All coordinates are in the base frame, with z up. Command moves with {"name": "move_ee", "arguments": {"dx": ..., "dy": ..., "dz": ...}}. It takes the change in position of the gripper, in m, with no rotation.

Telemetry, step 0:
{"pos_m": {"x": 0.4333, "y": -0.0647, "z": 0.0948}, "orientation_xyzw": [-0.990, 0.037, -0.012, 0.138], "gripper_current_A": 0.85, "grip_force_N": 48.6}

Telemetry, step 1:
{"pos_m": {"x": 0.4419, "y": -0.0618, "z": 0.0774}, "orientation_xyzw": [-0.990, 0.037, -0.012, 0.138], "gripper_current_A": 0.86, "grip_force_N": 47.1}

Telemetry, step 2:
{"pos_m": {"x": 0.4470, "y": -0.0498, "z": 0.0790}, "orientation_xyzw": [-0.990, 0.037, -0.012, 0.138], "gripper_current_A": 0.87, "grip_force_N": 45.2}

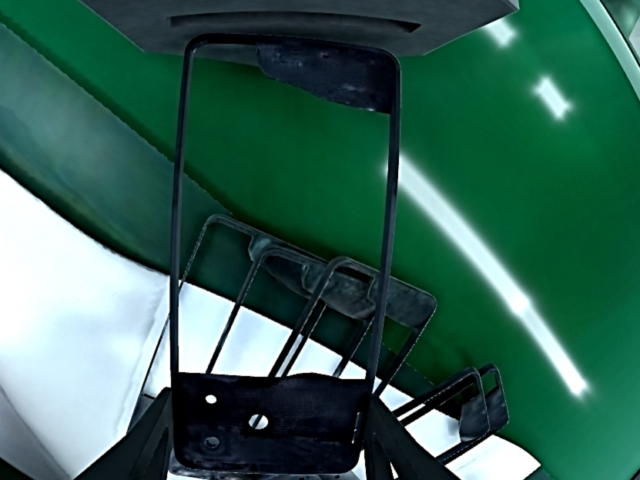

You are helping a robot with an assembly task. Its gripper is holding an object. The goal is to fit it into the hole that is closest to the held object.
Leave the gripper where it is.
{"name": "move_ee", "arguments": {"dx": 0.0000, "dy": 0.0000, "dz": 0.0000}}
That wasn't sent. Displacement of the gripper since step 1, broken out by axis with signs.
{"x": 0.0051, "y": 0.0120, "z": 0.0016}
